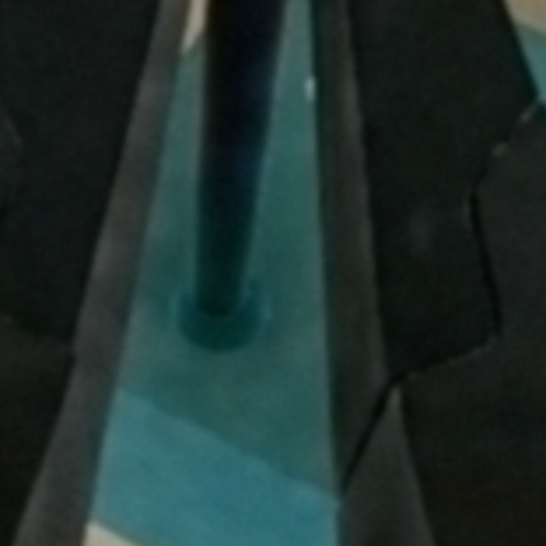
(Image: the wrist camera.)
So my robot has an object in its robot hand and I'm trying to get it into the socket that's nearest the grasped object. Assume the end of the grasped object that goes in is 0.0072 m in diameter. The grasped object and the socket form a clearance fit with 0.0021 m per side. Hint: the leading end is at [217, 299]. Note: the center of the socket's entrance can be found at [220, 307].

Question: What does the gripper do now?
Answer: It's lined up and straight, so slide it straight in.
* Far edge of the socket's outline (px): [223, 264]
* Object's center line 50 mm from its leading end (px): [242, 52]
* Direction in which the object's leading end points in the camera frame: [-0.10, 0.58, 0.81]
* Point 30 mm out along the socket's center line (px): [230, 173]
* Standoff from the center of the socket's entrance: 3 mm
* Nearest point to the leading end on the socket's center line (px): [221, 297]
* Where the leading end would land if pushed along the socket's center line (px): [216, 309]
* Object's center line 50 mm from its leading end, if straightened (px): [235, 45]
